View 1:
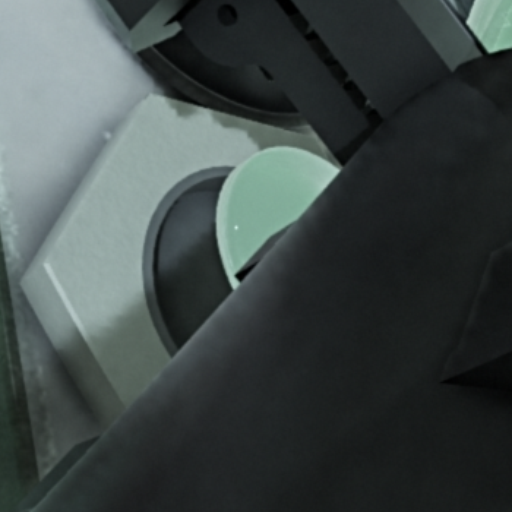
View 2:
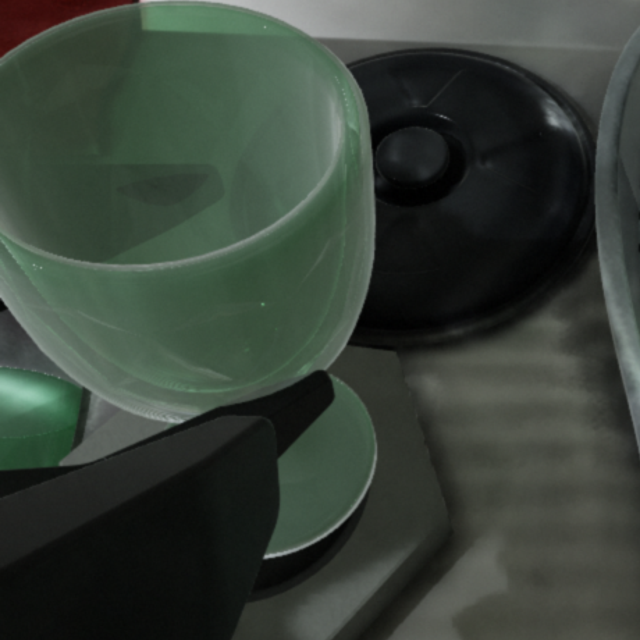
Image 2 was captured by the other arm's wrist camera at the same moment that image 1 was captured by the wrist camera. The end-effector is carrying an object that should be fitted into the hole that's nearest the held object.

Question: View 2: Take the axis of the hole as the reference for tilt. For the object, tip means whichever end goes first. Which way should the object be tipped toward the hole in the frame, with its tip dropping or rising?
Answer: rising

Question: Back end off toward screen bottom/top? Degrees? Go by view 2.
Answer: Toward screen top, 4.5°

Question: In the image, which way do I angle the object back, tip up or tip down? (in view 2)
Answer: Tip up

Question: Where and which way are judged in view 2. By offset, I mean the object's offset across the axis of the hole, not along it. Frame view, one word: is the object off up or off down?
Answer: up

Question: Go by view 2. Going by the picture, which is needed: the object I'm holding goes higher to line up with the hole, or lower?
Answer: lower

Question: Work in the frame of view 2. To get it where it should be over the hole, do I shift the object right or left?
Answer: left

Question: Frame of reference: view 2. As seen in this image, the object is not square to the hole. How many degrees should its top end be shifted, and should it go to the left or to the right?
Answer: 5.3 degrees, to the left
